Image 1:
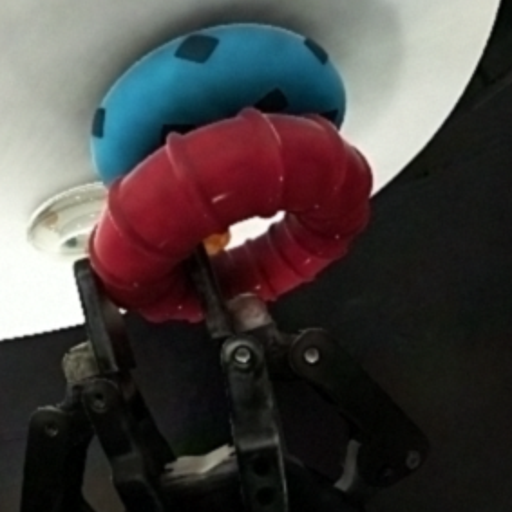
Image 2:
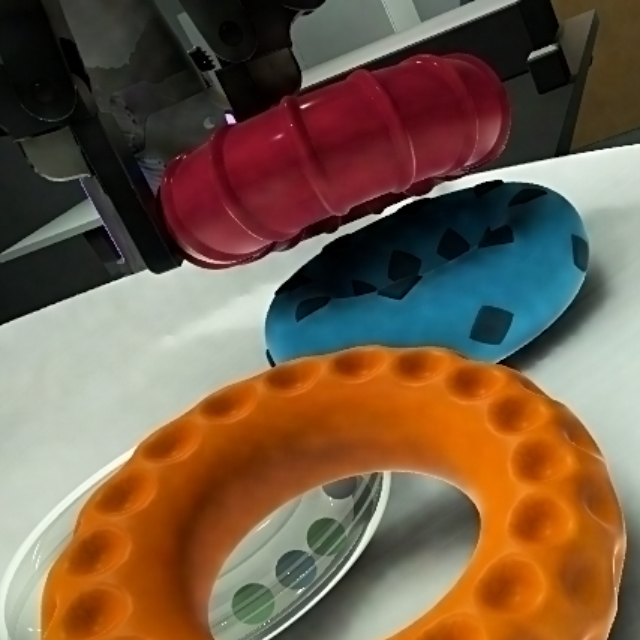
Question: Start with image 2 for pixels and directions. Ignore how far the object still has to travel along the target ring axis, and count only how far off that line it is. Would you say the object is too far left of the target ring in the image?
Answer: Yes
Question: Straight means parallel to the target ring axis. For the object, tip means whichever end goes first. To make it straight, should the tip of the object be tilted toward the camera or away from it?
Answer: The tip should be tilted 15° away from the camera.
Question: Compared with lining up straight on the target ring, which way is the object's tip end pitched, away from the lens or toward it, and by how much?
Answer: Toward the lens, 15°
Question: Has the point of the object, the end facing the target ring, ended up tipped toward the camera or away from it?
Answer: Toward the camera
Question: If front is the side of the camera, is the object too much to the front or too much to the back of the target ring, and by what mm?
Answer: Too much to the front, 2.8 mm.
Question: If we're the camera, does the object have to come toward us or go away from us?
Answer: away from us
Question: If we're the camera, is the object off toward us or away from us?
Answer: toward us
